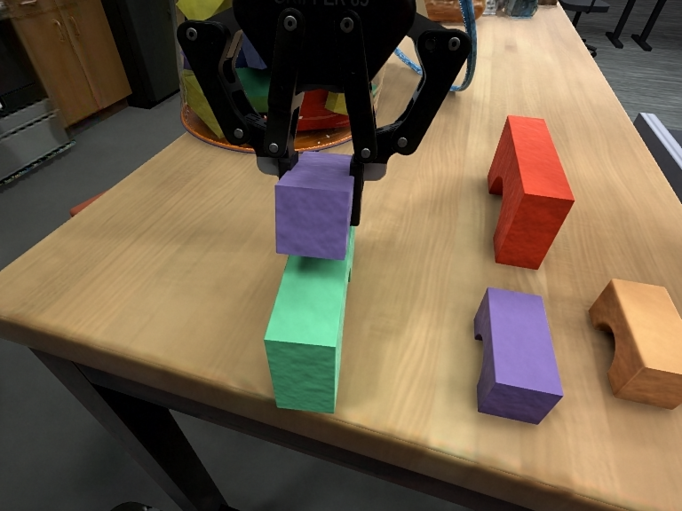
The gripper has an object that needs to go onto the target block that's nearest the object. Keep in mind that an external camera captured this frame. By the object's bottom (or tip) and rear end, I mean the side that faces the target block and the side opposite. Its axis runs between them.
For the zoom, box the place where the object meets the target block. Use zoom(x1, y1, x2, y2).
zoom(160, 170, 460, 470)
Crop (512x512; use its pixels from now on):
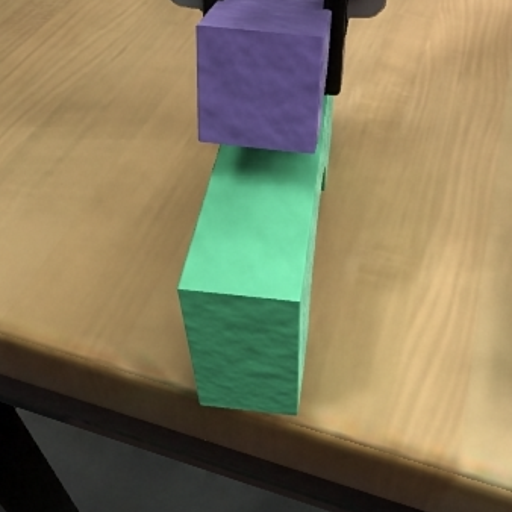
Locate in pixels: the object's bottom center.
x=274, y=99
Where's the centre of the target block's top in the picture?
x=274, y=126
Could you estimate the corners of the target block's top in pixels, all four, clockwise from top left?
x=257, y=15, x=339, y=21, x=301, y=302, x=174, y=289
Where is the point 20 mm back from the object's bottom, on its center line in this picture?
x=276, y=46
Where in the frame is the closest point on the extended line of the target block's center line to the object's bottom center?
x=274, y=99
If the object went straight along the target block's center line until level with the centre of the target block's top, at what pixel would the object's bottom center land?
x=275, y=126
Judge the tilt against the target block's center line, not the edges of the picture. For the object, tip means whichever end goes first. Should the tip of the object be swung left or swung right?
It should be swung right.
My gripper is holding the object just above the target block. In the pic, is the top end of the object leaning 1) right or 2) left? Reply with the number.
1
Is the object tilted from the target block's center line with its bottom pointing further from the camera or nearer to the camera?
Nearer
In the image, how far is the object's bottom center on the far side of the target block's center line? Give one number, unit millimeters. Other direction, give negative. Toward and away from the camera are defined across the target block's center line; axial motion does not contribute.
0.1
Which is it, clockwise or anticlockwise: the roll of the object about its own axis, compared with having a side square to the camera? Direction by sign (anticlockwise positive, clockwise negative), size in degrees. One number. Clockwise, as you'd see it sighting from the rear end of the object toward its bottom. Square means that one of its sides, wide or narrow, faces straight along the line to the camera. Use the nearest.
-8
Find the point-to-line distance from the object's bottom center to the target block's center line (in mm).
0.1 mm
